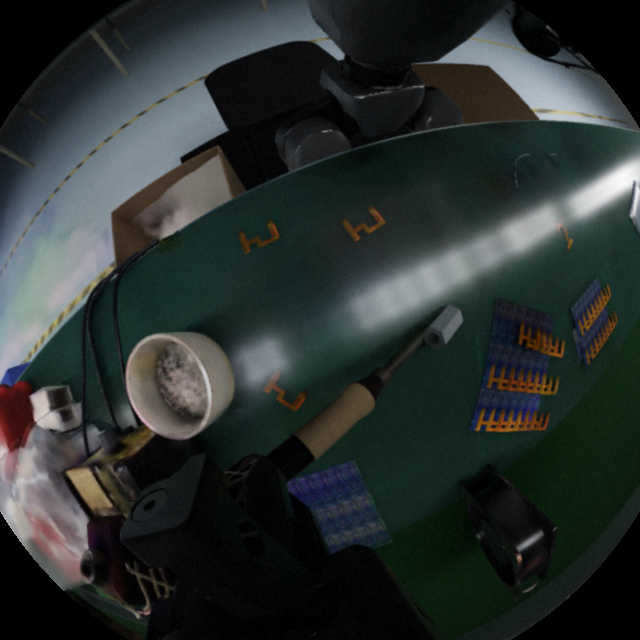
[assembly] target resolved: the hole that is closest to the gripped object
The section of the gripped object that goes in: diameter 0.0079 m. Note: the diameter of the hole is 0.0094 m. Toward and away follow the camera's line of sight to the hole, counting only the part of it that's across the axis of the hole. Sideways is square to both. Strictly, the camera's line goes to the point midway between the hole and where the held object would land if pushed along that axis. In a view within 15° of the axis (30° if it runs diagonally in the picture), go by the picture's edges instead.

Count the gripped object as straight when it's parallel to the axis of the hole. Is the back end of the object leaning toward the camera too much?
Yes
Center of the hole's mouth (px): x=433, y=338
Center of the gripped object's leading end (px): x=424, y=331
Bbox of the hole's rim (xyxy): [428, 332, 439, 343]
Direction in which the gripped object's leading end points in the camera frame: [0.71, -0.44, 0.56]
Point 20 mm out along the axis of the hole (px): x=420, y=352
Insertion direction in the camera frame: [0.73, -0.46, 0.51]
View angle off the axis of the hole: 42 degrees
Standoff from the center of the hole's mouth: 1.4 mm
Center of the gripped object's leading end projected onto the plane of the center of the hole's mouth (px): x=425, y=330
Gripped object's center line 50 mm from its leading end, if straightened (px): x=386, y=370
